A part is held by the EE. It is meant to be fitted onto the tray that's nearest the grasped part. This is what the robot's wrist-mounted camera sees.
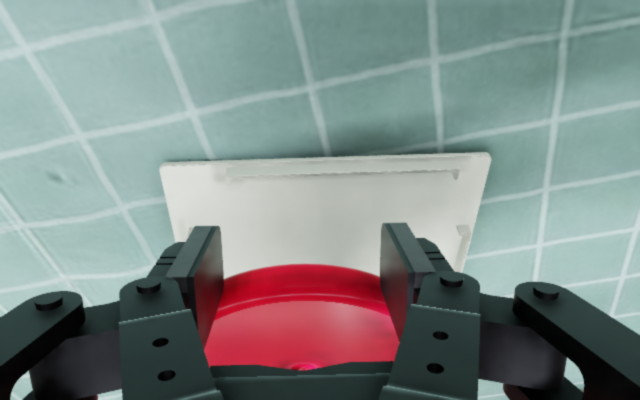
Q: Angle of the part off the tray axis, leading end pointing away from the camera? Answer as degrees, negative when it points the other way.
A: -1.3
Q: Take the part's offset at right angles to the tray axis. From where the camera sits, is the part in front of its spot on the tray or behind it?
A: in front
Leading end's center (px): (302, 343)
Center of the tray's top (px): (325, 242)
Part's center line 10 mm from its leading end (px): (303, 368)
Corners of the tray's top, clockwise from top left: (151, 165), (497, 154), (455, 300), (191, 311)
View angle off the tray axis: 46.7°
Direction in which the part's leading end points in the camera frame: [-0.03, -0.68, 0.73]
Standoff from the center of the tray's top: 64 mm
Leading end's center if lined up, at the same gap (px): (335, 361)
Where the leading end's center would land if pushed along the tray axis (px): (299, 224)
